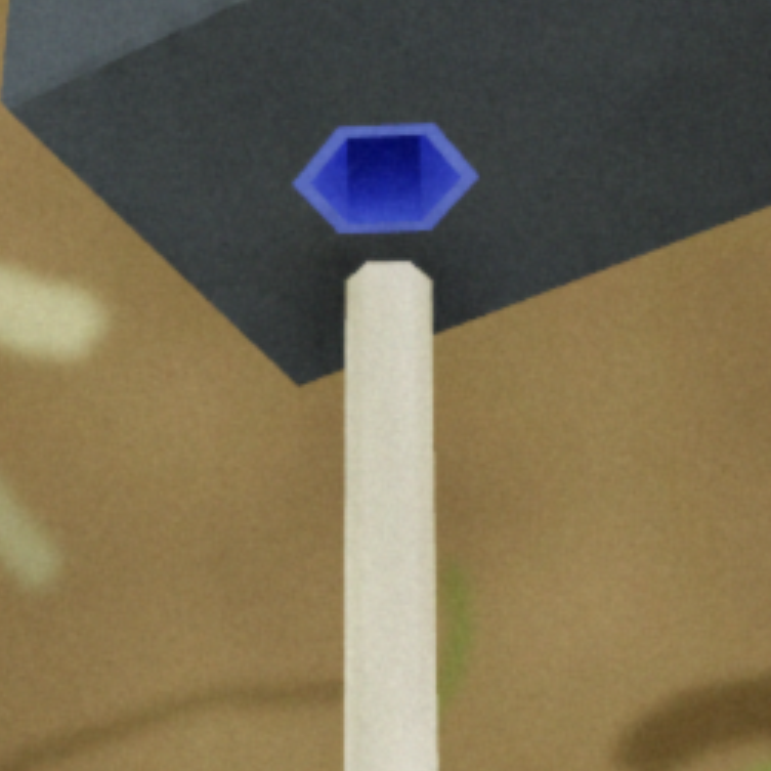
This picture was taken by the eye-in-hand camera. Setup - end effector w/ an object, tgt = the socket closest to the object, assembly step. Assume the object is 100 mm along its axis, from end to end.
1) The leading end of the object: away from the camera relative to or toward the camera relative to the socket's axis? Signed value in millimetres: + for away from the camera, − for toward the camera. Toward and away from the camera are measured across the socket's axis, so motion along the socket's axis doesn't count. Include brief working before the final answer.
Leading end at x=388, y=280, socket at x=385, y=180
Gap along the axis ≈ 3.3 mm
Pushed straight in, it lands at x=387, y=236
Its miss has a component of 55.9 px away from the camera
Scale that way ≈ 11.91 px/mm
Offset = 55.9 / 11.91 = 4.7 mm
=> 4.7
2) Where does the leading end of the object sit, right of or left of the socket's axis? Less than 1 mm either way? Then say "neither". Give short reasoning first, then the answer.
Leading end at x=388, y=280, socket at x=385, y=180
Gap along the axis ≈ 3.3 mm
Pushed straight in, it lands at x=387, y=236
Its miss has a component of 0.9 px right
Scale that way ≈ 17.81 px/mm
Offset = 0.9 / 17.81 = 0.1 mm
=> neither
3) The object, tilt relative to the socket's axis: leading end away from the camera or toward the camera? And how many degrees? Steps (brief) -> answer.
If it were straight, the object would be seen about 50° from end-on
It's seen about 60° from end-on
Its rear end leans 60 - 50 = 10° away from the camera, so its leading end points toward the camera
=> toward, 10 degrees
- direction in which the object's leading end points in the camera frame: [-0.01, -0.93, 0.37]
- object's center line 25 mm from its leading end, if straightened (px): x=396, y=662
